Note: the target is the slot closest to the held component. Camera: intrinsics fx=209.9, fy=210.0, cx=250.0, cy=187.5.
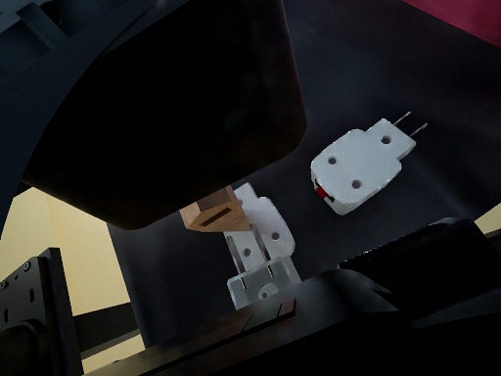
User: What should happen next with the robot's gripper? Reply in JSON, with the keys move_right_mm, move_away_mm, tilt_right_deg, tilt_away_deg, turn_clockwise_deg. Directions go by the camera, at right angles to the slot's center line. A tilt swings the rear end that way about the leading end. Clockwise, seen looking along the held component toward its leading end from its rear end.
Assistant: {"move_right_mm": -7.1, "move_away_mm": -4.9, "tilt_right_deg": 4, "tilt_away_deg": -4, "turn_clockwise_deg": 7}
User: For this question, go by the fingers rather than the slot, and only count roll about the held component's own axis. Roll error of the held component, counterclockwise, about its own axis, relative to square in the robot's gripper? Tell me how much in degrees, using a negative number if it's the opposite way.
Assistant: 9
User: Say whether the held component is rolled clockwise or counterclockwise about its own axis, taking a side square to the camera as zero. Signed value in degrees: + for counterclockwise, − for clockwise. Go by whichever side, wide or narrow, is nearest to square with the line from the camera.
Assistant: 23
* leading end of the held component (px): (240, 230)
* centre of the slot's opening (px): (215, 217)
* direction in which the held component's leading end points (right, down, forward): [-0.39, -0.86, 0.34]
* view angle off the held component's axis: 80°
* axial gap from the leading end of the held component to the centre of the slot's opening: 8.5 mm
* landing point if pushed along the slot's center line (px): (232, 213)
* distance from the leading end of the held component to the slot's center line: 8.6 mm
